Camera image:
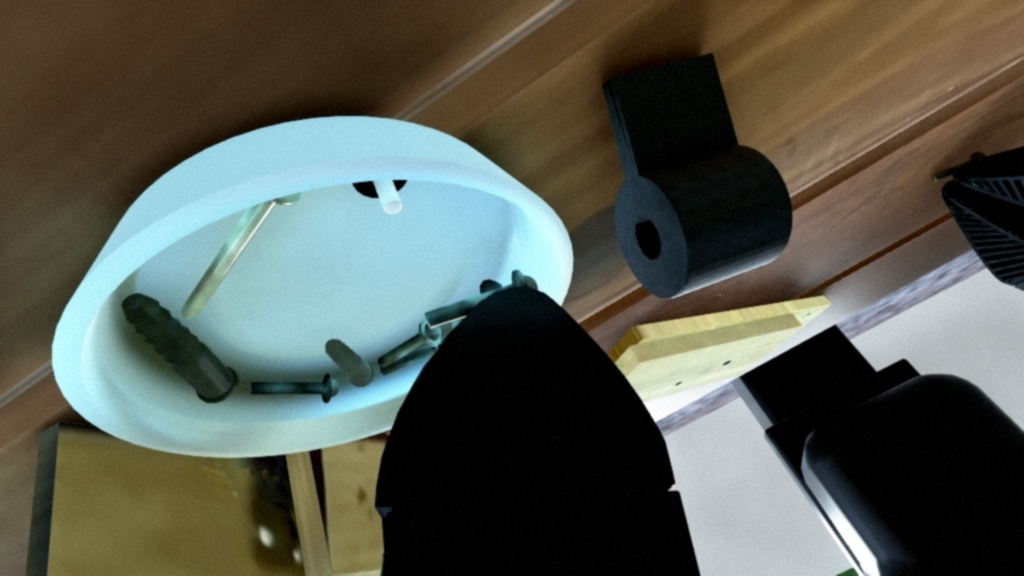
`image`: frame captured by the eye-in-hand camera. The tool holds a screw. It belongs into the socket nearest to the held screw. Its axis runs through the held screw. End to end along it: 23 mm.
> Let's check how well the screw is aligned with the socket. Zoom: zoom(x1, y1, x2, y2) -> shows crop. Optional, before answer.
zoom(400, 190, 740, 530)
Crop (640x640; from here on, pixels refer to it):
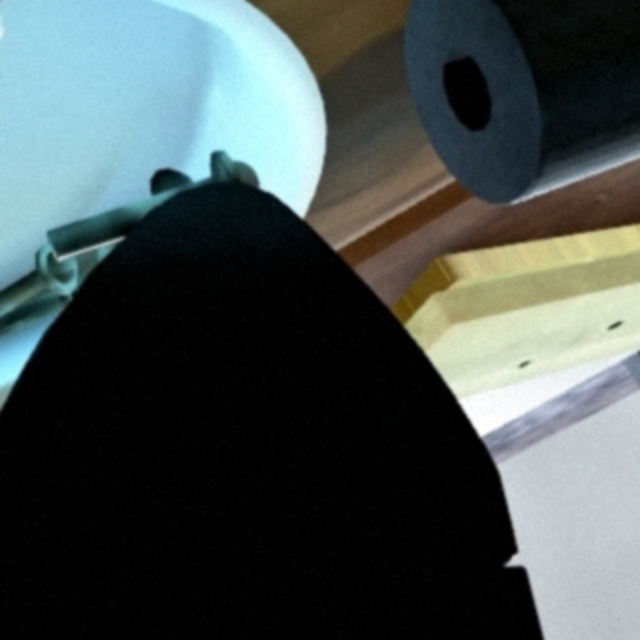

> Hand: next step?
Move the screw 1.8 mm up in the image. Then guide it straight in.

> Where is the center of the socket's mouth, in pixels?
[466, 91]

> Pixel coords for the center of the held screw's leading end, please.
[257, 178]

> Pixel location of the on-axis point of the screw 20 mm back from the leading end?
[77, 238]

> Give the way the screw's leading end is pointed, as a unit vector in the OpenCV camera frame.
[0.92, -0.31, 0.24]

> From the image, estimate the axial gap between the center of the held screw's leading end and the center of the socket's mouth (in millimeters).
26.5 mm

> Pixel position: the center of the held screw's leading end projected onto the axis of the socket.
[251, 162]

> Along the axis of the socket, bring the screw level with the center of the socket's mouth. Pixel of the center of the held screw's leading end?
[472, 105]

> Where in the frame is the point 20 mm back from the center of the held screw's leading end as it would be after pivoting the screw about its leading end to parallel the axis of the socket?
[77, 238]
